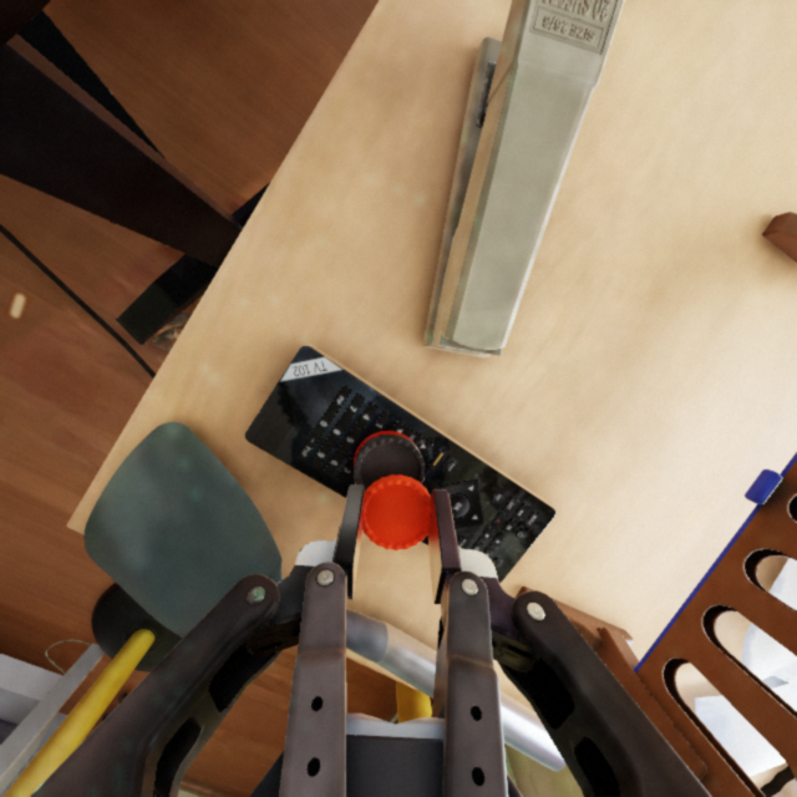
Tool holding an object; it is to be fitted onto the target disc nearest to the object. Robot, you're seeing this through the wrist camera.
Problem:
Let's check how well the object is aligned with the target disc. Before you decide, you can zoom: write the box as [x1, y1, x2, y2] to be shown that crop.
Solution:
[310, 390, 500, 580]
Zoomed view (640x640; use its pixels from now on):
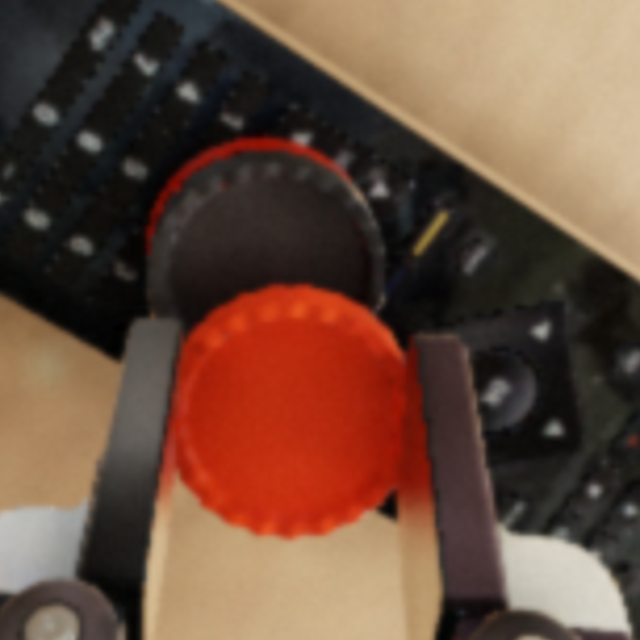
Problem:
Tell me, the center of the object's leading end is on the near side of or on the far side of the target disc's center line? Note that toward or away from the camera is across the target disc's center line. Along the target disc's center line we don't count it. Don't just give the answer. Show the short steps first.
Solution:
Leading end at x=290, y=399, target disc at x=268, y=277
Gap along the axis ≈ 4.9 mm
Pushed straight on, it lands at x=287, y=381
Its miss has a component of 105.1 px to the far side
Scale that way ≈ 6.65 px/mm
Offset = 105.1 / 6.65 = 15.8 mm
Final answer: far side
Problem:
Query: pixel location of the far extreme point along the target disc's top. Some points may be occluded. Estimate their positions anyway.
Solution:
x=284, y=387
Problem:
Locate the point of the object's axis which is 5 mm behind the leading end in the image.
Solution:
x=290, y=418
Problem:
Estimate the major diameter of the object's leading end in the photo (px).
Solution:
244 px
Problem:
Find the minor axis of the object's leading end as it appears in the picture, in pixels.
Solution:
228 px
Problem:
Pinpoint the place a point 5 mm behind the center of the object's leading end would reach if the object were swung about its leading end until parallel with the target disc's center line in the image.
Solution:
x=294, y=420
